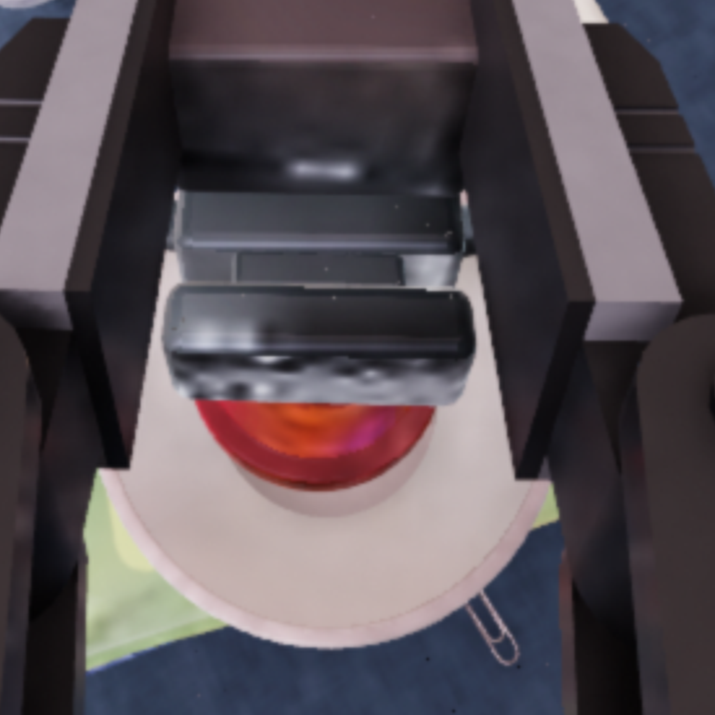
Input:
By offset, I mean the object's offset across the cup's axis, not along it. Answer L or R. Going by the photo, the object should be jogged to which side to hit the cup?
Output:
R

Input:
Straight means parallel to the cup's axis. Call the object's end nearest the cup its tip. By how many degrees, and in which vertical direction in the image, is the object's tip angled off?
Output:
18.7° down

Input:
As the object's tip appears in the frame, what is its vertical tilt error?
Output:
Tip tilted down

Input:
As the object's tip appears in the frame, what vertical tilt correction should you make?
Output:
Tip tilted up

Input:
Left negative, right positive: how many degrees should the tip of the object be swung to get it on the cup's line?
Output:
2.5°
